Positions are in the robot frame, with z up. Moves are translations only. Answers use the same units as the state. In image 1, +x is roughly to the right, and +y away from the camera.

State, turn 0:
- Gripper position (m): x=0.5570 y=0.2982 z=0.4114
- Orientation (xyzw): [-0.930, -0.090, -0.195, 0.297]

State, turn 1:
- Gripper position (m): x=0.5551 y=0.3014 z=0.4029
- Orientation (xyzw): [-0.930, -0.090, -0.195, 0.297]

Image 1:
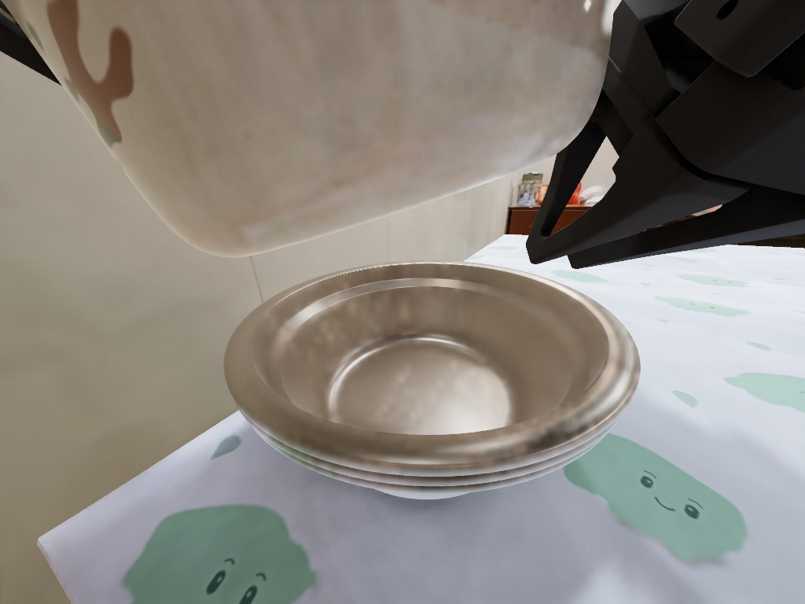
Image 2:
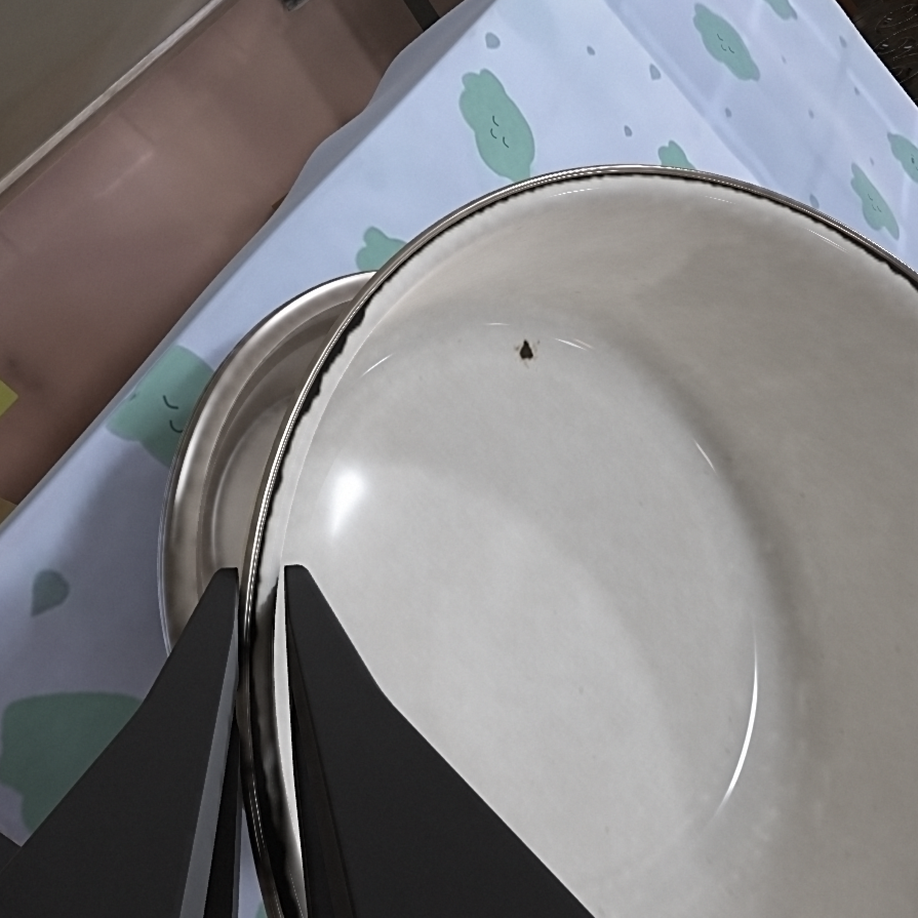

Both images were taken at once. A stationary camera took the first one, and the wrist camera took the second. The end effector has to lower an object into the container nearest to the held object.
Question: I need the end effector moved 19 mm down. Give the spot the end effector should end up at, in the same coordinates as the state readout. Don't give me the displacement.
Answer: x=0.5551 y=0.3014 z=0.3839
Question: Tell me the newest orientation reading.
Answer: [-0.930, -0.090, -0.195, 0.297]
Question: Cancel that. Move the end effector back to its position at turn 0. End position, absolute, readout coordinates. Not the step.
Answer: x=0.5570 y=0.2982 z=0.4114
